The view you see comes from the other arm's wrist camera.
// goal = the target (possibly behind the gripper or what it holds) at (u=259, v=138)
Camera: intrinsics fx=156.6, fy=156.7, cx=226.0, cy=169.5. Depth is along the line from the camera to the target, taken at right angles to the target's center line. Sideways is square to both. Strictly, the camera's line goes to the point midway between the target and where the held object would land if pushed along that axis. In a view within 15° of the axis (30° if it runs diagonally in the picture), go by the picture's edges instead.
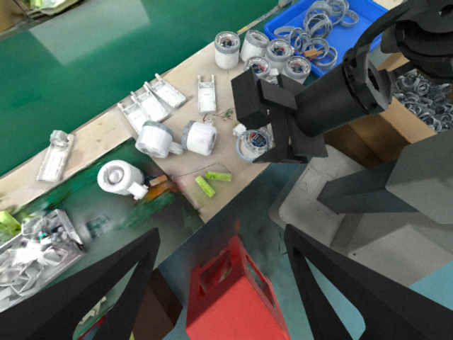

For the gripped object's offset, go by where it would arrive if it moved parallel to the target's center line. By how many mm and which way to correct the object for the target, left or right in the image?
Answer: 5.5 mm right
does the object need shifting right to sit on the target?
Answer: yes
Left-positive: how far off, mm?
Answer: 5.5 mm
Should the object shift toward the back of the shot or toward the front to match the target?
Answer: Toward the back
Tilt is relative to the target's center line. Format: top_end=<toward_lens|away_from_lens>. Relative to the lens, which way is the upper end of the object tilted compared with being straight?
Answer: top_end=toward_lens
